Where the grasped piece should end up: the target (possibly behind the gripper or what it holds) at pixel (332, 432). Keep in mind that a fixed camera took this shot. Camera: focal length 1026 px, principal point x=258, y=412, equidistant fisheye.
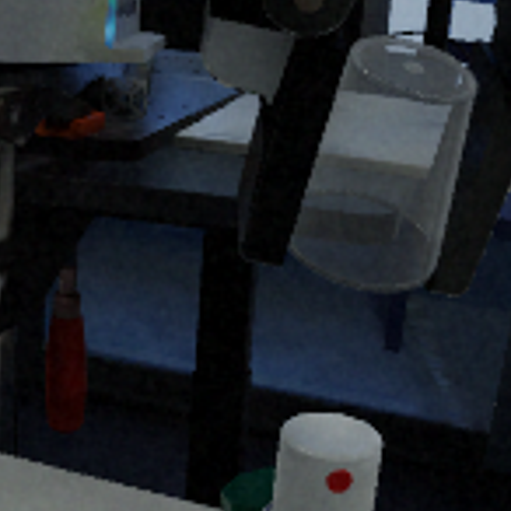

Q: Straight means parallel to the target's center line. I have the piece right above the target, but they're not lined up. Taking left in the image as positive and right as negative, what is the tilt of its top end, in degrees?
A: -8.8°
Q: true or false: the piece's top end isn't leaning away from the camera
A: true
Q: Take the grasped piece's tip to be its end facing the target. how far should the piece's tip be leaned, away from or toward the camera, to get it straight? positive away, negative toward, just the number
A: -19.0°
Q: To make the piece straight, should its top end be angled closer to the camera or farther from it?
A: It should be angled farther from the camera.
